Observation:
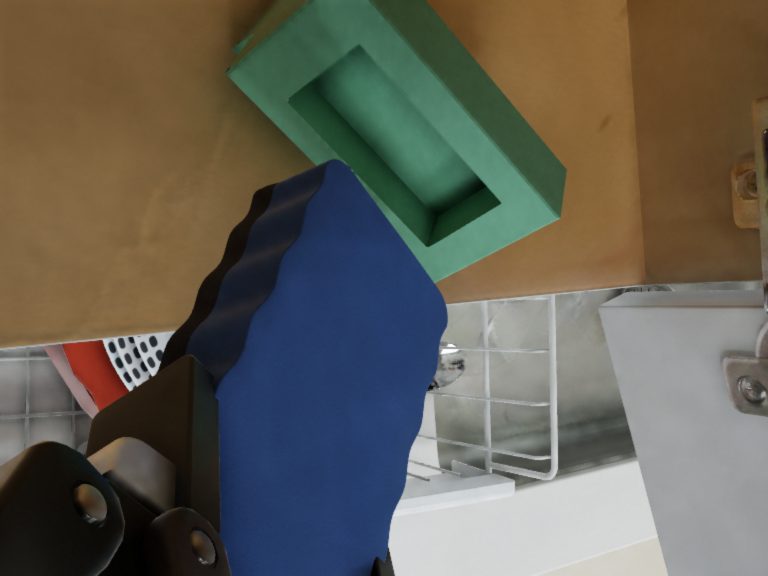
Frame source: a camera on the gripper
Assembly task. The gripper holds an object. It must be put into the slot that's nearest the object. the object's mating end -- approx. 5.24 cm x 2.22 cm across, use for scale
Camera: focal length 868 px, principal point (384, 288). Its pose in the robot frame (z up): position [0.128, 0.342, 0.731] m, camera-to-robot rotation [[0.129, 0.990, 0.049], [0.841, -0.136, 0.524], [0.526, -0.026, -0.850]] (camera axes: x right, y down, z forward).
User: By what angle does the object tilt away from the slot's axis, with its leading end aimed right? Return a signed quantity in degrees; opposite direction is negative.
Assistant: +1
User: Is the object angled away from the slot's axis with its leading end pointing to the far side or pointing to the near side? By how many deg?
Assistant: 1° to the near side
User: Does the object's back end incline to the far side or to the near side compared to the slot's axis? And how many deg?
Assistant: 1° to the far side
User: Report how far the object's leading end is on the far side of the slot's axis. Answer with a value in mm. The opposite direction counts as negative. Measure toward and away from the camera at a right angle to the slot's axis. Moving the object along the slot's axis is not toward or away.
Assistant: +4
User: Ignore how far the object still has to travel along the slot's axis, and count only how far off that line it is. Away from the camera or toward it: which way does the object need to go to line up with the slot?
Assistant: toward
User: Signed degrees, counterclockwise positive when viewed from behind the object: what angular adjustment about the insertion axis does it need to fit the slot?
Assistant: +10
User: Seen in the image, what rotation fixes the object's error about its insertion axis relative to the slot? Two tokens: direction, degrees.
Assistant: anticlockwise 10
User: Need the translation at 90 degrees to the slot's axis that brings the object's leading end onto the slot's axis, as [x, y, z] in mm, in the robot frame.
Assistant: [-2.6, -0.4, 2.8]
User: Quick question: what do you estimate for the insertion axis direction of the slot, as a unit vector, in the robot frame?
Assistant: [-0.59, 0.65, -0.47]
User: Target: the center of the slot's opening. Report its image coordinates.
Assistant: (396, 154)
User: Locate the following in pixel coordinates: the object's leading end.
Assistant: (361, 245)
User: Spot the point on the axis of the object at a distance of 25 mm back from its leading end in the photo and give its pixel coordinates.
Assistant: (331, 318)
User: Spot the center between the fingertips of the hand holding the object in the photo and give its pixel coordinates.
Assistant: (251, 474)
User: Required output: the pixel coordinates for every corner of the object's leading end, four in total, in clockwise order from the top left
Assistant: (269, 186), (343, 154), (448, 300), (376, 321)
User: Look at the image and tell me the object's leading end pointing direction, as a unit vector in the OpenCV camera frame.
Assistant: [0.24, -0.67, 0.70]
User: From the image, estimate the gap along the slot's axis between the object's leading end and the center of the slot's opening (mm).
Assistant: 34
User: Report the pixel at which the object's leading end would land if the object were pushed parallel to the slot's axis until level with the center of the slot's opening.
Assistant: (392, 165)
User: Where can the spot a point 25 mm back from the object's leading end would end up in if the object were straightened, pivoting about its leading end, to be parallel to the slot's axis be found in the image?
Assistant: (333, 316)
